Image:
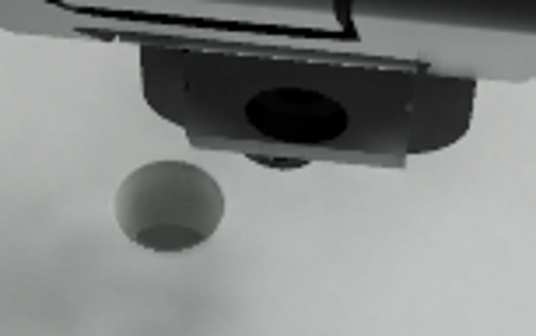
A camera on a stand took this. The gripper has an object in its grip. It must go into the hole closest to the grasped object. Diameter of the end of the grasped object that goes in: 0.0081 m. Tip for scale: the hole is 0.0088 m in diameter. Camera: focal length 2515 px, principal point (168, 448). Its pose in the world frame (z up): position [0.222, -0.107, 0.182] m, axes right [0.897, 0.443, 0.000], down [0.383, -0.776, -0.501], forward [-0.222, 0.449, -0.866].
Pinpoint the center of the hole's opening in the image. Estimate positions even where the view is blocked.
(168, 204)
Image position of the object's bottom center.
(280, 127)
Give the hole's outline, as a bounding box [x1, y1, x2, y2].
[114, 161, 223, 250]
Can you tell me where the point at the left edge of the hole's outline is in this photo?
(113, 203)
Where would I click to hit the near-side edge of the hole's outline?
(166, 250)
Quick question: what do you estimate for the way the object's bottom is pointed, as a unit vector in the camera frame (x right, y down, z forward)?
[-0.11, 0.39, 0.91]
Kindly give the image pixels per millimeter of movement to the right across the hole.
12.3
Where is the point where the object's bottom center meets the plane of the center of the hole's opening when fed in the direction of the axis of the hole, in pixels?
(274, 219)
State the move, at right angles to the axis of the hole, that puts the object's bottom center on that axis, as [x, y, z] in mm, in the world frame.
[-8.3, -2.5, 0.0]
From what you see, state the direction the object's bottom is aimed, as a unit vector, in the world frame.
[-0.15, 0.06, -0.99]
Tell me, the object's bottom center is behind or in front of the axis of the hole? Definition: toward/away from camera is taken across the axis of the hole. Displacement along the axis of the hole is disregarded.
In front
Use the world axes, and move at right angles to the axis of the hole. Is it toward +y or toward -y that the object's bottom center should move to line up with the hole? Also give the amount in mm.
-y, 2.5 mm
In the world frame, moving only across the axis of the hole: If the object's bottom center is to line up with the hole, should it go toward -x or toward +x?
-x
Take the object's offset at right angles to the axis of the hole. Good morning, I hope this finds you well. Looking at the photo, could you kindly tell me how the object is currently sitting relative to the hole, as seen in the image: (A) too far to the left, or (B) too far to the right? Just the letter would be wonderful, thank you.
B
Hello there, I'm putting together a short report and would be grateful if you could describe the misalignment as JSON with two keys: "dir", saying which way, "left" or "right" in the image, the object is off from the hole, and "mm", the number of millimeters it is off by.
{"dir": "right", "mm": 8.7}
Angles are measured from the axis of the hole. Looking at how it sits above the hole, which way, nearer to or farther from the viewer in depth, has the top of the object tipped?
Toward the viewer
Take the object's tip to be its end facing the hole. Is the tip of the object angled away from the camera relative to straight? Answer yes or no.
yes
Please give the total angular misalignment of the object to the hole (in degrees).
9°
